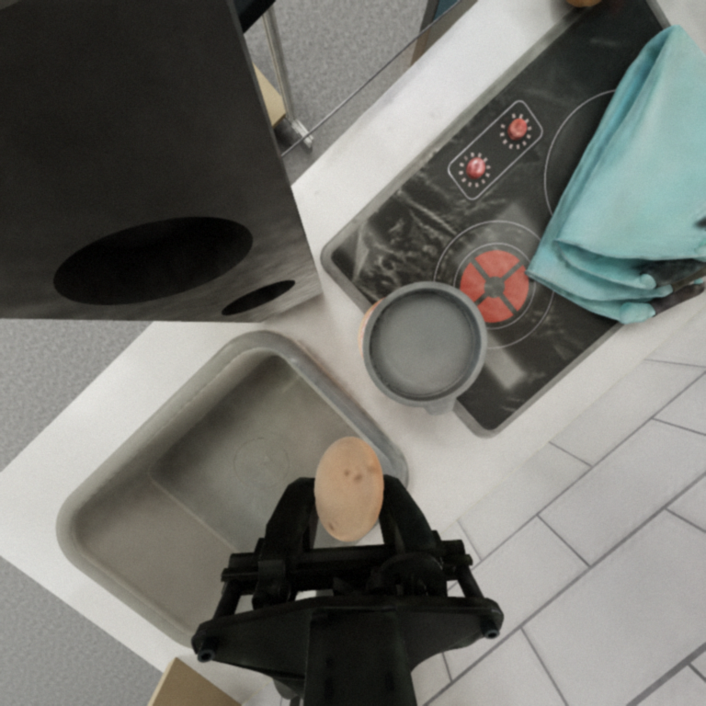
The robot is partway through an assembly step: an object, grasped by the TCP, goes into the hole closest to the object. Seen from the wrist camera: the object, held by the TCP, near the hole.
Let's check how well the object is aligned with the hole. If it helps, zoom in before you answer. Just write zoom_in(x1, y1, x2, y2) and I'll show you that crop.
zoom_in(190, 140, 620, 570)
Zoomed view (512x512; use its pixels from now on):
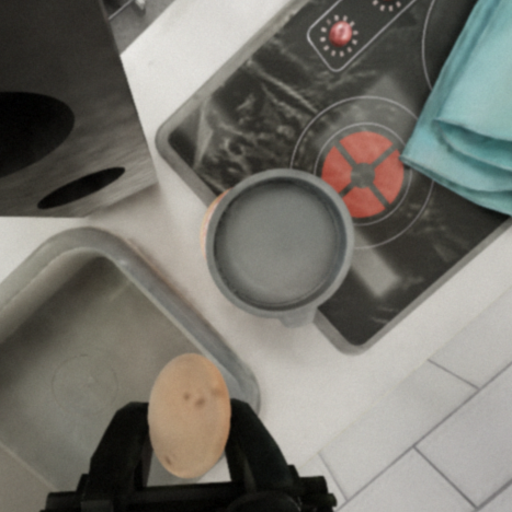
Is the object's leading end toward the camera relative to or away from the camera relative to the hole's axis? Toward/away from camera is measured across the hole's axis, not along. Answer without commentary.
away
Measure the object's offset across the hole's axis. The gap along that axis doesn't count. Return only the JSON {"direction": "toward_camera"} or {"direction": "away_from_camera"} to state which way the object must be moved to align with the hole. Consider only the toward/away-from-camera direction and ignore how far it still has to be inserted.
{"direction": "toward_camera"}
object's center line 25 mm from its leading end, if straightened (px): [215, 403]
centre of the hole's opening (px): [83, 188]
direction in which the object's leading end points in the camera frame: [0.04, -0.99, -0.15]
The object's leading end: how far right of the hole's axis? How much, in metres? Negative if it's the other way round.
+0.007
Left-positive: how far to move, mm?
7 mm
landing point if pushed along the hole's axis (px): [102, 186]
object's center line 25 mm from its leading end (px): [189, 408]
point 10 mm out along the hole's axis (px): [96, 213]
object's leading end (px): [191, 356]
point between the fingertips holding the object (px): [188, 419]
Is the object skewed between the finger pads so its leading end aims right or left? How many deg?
2° right
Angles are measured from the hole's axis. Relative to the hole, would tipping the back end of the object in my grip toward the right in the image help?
Yes
